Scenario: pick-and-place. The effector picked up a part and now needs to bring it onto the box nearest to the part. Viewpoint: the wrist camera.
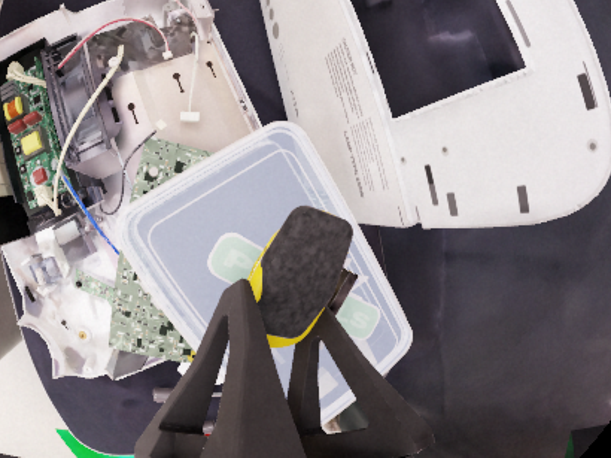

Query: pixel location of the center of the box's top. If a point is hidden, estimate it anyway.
(297, 309)

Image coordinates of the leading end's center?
(280, 272)

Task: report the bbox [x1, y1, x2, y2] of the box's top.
[111, 117, 415, 442]

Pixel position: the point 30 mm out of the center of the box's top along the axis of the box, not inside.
(325, 330)

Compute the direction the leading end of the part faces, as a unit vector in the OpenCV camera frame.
[-0.43, -0.09, 0.90]

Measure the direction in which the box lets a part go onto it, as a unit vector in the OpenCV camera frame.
[-0.32, 0.13, 0.94]

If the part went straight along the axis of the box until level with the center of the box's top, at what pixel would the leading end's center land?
(274, 269)

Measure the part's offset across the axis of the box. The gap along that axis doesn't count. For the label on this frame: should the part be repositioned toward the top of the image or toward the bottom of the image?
Bottom

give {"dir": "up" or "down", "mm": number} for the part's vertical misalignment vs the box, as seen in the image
{"dir": "up", "mm": 21.5}

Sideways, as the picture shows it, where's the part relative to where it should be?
Too far left

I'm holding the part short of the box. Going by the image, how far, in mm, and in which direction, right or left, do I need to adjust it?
11.7 mm, right

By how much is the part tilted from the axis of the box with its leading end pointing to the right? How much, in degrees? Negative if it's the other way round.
-7

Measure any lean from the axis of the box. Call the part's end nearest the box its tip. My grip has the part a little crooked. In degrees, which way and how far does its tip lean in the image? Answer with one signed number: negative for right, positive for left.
7°

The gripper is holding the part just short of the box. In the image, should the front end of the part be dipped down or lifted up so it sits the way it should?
down

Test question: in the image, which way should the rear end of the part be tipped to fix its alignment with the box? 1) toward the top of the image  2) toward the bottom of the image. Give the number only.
1
